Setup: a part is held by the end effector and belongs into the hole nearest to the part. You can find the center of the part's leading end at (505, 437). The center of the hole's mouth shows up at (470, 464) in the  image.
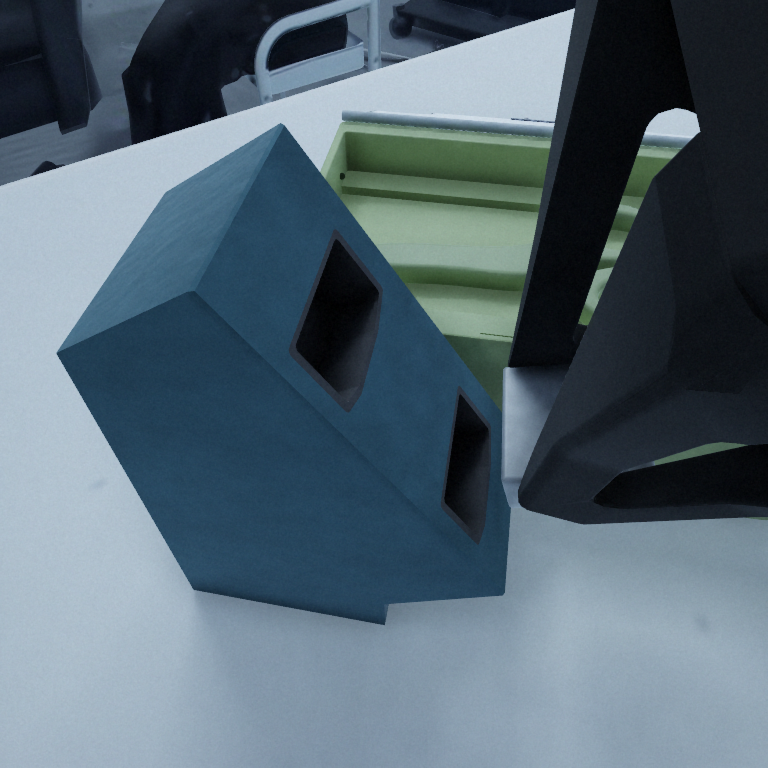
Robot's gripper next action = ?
Swing the part's back end 10° up in the image and 16° closer to the camera, pivoting on its leading end. Roll it 9° clockwise, as seen from its back end. Shift the part 4 mm down in the image and 1 mm closer to the camera. Then slide it straight in.

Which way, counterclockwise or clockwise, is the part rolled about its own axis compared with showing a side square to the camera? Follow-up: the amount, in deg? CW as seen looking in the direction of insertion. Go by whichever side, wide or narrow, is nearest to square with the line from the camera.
28° clockwise
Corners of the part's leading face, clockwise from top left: (502, 365), (510, 400), (509, 510), (500, 481)
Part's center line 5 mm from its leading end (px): (532, 436)
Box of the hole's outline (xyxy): [443, 392, 491, 540]
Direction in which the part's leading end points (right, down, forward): [-0.96, 0.05, 0.28]
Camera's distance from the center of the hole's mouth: 13.2 cm
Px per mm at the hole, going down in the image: 5.1
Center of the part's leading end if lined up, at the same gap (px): (507, 457)
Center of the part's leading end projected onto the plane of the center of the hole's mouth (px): (469, 444)
